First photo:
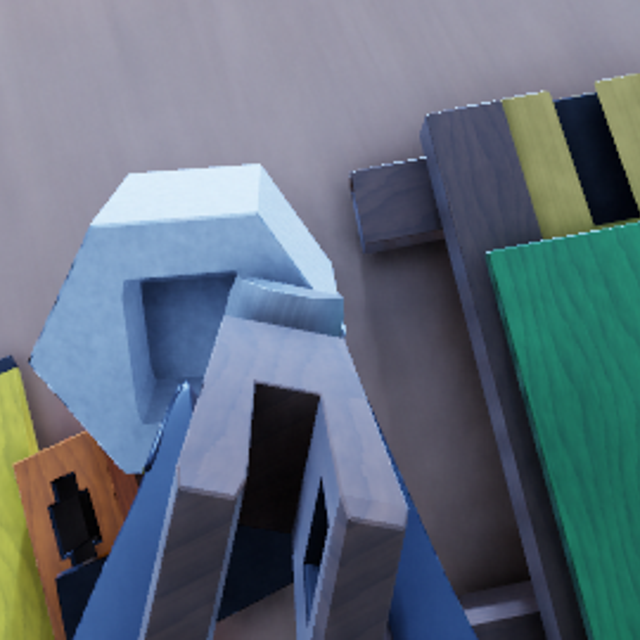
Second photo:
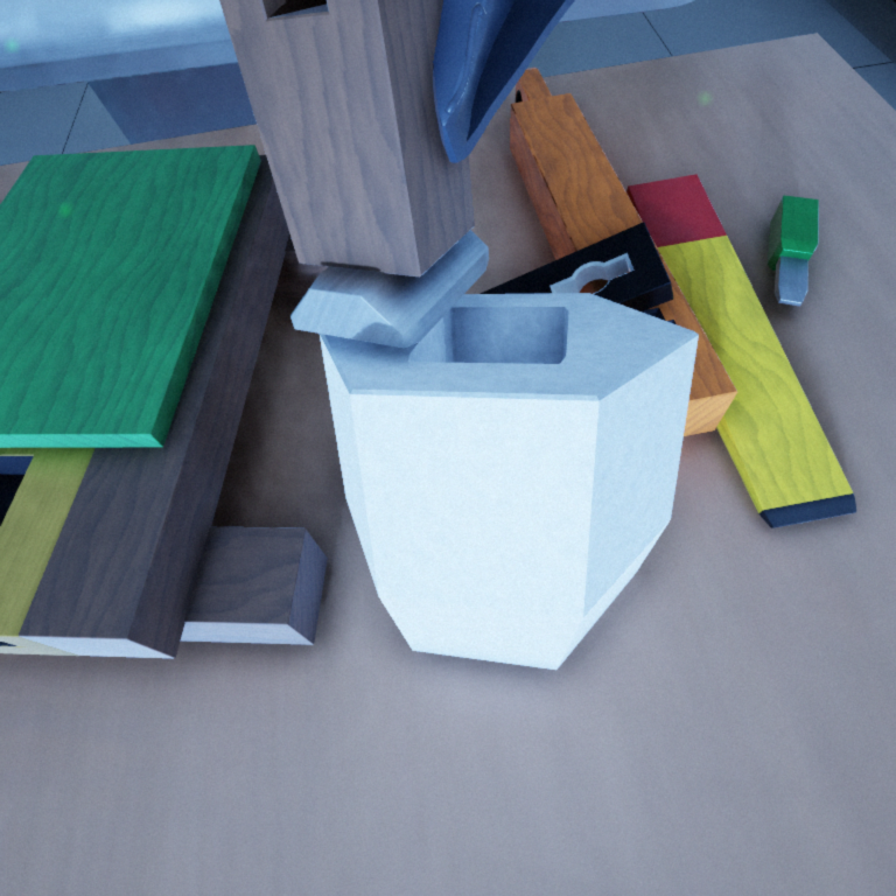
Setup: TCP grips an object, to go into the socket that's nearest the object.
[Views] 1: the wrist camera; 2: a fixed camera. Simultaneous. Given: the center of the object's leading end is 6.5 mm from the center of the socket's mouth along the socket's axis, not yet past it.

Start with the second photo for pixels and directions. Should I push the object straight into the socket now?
No. Tilt the object's tail end 4° right and 14° away from the camera, pivoting on its leading end. Turn it 16° counterclockwise, as seen from its tail end. Shift the object 19.0 mm right and 5.7 mm toward the camera. Then guide it straight in.
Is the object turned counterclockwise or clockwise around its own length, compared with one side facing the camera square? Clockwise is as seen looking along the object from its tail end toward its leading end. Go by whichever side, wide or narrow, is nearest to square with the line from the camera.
clockwise
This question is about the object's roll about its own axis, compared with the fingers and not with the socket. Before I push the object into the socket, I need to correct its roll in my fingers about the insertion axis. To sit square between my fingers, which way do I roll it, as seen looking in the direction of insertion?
Counterclockwise
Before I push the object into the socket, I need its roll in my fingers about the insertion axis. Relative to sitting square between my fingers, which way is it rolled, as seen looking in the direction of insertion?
Clockwise
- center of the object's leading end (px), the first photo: x=273, y=362
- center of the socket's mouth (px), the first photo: x=188, y=349
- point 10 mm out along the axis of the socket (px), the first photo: x=182, y=373
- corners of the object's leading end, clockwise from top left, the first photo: x=234, y=272, x=345, y=295, x=313, y=453, x=199, y=431
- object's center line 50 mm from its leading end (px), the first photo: x=273, y=468
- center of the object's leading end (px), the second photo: x=397, y=296
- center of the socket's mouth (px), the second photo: x=496, y=330
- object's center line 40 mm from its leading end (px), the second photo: x=352, y=57
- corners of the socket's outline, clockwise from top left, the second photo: x=446, y=307, x=569, y=306, x=565, y=364, x=403, y=361
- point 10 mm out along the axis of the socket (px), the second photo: x=495, y=278
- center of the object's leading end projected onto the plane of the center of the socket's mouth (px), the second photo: x=400, y=328
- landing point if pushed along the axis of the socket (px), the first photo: x=273, y=347
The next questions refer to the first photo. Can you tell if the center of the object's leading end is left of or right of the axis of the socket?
right
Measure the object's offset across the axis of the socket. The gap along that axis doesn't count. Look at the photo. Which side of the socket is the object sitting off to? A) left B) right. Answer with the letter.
B
